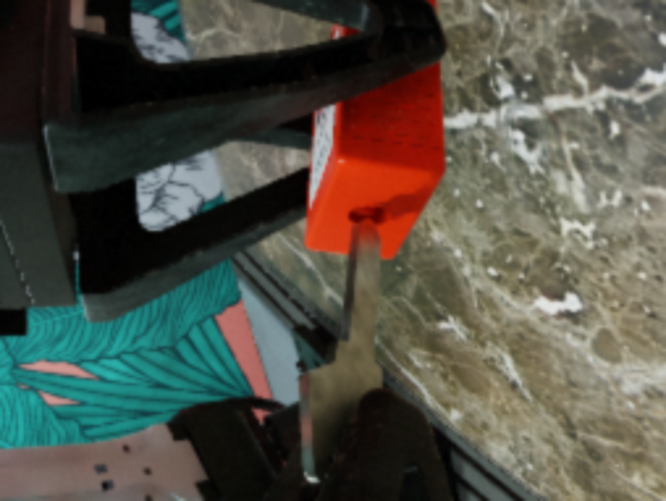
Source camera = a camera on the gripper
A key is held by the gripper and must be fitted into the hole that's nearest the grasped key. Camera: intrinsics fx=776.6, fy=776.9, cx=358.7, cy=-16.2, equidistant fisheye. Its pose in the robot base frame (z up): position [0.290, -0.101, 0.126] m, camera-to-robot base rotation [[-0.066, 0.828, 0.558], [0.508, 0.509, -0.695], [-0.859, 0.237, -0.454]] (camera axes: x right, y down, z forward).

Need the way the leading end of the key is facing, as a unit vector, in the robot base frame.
[-0.01, -0.82, -0.57]
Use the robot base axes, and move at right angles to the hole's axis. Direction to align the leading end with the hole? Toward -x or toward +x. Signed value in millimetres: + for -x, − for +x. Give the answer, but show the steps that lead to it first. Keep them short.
Move to the right ≈ 0.2 mm, along [-0.06, 0.53, -0.85]
Move away from the viewer ≈ 0.4 mm, along [0.98, -0.13, -0.15]
x: 0.2 × -0.06 + 0.4 × 0.98 = 0.4 mm
=> -0.4
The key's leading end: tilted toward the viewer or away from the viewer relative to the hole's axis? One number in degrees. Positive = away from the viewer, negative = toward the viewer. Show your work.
If it were straight, the key would be seen about 62° from end-on
It's seen about 52° from end-on
Its back end leans 62 - 52 = 10° toward the viewer, so its leading end points away from the viewer
=> +10
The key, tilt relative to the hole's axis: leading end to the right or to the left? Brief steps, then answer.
Leading end at [367, 222]
30 mm back along its center line: [355, 357]
If it were straight, that would be at [364, 369]
The difference has a component of 8.8 px to the left
At about 5.85 px/mm, that's 8.8 / 5.85 = 1.5 mm
Its back end leans asin(1.5 / 30) = 3° that way, so its leading end points to the right
=> Right
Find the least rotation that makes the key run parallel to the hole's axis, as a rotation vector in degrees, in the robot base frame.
[-3, 6, -8]
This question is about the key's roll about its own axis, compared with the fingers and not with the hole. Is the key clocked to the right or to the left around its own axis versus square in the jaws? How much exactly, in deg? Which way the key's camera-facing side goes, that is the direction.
Unclear from this view: somewhere between 23° left and 10° right. I'd look again from closer, or from another side.
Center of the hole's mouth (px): [369, 216]
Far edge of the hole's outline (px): [368, 226]
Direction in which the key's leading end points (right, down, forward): [0.07, -0.56, 0.82]
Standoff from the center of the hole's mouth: 1.6 mm
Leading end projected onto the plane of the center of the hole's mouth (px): [368, 215]
